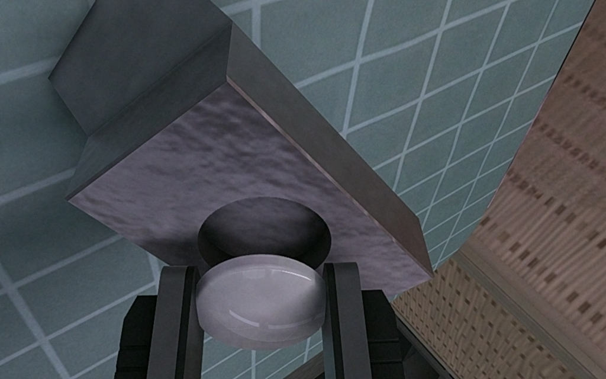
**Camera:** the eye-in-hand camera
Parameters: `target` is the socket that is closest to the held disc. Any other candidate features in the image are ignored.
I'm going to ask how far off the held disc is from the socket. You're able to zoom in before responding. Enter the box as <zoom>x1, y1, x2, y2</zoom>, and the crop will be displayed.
<zoom>160, 159, 380, 379</zoom>
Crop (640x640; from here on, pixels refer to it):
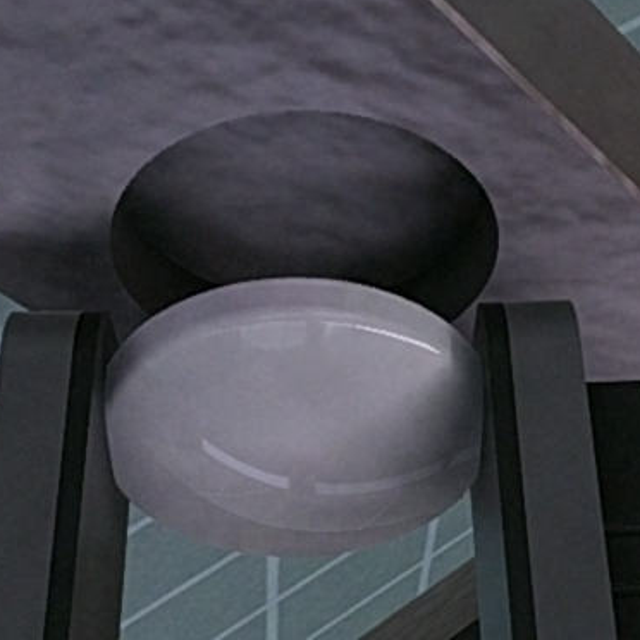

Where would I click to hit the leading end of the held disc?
[298, 360]

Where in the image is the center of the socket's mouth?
[305, 249]

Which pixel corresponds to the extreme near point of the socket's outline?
[308, 110]

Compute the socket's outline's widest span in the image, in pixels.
388 px

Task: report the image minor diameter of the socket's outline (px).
255 px

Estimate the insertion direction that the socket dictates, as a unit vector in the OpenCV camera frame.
[-0.04, -0.69, 0.73]

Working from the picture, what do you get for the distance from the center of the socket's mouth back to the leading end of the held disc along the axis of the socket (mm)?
6 mm

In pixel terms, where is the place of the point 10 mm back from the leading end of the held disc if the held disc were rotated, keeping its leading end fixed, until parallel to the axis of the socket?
[296, 471]

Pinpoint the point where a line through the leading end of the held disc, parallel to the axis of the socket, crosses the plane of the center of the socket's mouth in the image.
[299, 296]

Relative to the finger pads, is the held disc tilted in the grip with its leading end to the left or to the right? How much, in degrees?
Right, 0.3 degrees

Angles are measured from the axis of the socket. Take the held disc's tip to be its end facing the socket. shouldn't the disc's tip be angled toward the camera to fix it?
yes

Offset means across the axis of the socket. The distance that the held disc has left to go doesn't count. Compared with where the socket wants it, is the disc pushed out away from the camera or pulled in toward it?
Pushed out
